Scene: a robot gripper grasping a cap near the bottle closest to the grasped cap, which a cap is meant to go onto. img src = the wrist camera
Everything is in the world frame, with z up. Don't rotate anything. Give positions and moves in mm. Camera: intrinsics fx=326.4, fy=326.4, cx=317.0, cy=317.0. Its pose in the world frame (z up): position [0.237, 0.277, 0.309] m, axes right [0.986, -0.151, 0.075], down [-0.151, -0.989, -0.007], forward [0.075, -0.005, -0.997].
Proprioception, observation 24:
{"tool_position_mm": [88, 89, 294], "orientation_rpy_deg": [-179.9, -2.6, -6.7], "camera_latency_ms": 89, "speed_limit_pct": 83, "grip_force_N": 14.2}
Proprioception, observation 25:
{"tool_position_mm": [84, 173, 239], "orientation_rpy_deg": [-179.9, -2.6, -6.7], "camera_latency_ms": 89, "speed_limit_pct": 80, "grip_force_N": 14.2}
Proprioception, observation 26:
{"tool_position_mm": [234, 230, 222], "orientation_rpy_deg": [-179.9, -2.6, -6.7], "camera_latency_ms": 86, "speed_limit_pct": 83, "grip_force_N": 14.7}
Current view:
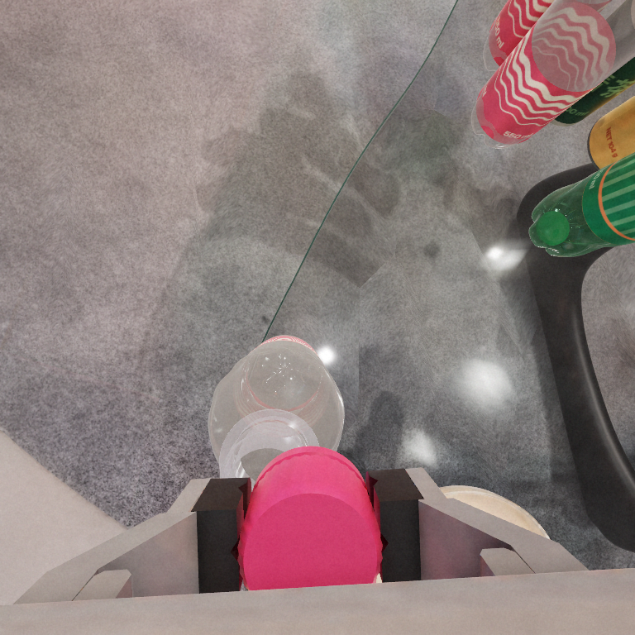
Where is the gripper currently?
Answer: [234, 230, 222]

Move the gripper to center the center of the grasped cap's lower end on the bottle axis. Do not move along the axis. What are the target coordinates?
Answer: [223, 234, 222]

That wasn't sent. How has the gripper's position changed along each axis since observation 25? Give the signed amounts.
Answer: [150, 57, -17]
